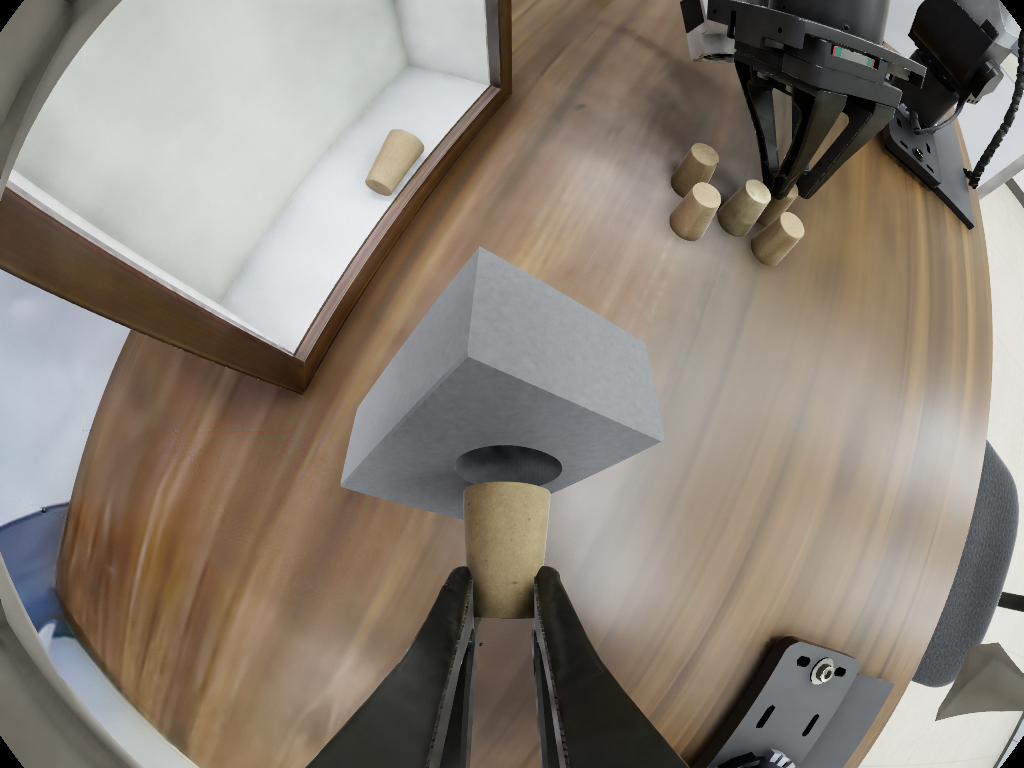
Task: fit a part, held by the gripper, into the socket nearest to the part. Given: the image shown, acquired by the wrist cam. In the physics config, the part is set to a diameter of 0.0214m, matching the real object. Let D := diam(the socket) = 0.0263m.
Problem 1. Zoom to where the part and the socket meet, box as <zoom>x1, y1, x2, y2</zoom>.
<zoom>350, 400, 630, 680</zoom>
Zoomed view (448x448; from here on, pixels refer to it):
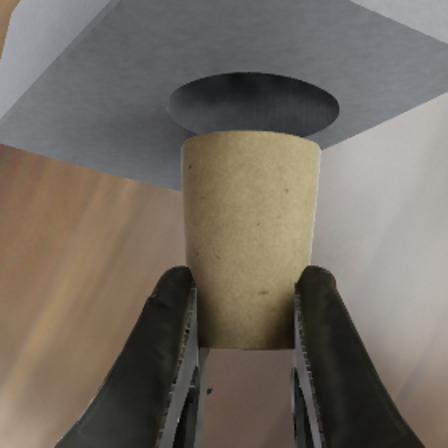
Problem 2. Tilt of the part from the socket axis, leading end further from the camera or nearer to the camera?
Nearer
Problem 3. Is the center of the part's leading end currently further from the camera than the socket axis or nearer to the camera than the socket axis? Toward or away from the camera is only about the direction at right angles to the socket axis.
Further
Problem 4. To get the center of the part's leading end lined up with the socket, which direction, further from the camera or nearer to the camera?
Nearer
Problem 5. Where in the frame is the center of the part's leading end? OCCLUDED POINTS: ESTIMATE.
[250, 148]
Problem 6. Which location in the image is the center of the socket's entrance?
[252, 111]
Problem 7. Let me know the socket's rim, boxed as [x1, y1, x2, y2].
[167, 72, 338, 143]
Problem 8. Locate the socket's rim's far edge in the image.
[251, 143]
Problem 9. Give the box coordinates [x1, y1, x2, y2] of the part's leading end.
[181, 129, 320, 165]
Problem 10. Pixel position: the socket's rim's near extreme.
[253, 72]
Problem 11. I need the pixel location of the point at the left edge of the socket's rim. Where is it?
[166, 108]
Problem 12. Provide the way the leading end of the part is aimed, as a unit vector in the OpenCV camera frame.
[0.02, -0.87, 0.49]
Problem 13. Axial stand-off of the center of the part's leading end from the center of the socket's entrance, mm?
5 mm
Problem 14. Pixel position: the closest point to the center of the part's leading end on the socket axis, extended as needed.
[251, 141]
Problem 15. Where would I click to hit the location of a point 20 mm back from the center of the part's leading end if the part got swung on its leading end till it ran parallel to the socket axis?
[247, 276]
